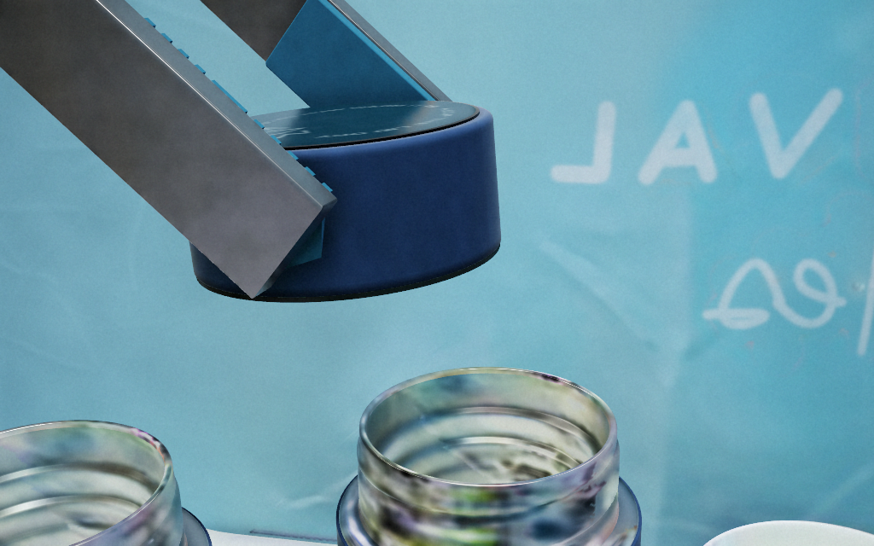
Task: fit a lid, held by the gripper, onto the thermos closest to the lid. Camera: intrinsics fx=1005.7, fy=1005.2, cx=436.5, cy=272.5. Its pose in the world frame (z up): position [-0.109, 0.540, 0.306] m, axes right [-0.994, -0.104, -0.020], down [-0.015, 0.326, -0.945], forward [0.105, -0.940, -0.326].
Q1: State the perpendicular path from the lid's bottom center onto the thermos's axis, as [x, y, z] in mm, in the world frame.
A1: [-29.4, 13.0, 0.0]

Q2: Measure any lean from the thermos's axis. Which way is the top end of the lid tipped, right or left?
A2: It's tipped left.

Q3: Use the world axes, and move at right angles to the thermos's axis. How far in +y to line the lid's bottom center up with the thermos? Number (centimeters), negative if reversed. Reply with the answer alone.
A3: 1.30

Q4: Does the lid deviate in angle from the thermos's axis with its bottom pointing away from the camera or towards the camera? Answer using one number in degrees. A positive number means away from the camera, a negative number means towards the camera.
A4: -3

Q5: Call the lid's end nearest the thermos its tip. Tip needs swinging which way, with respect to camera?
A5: Away from the camera.

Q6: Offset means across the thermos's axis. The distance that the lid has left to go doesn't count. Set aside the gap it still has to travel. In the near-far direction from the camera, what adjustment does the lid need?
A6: Move it nearer the camera.

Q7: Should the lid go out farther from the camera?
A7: No
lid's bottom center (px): (349, 254)
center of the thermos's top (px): (487, 418)
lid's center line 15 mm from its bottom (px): (341, 183)
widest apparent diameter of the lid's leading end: 307 px
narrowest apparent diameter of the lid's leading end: 80 px
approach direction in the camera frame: [0.02, 0.95, 0.33]
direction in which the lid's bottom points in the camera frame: [0.08, 0.96, 0.28]
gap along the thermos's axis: 3.05 cm
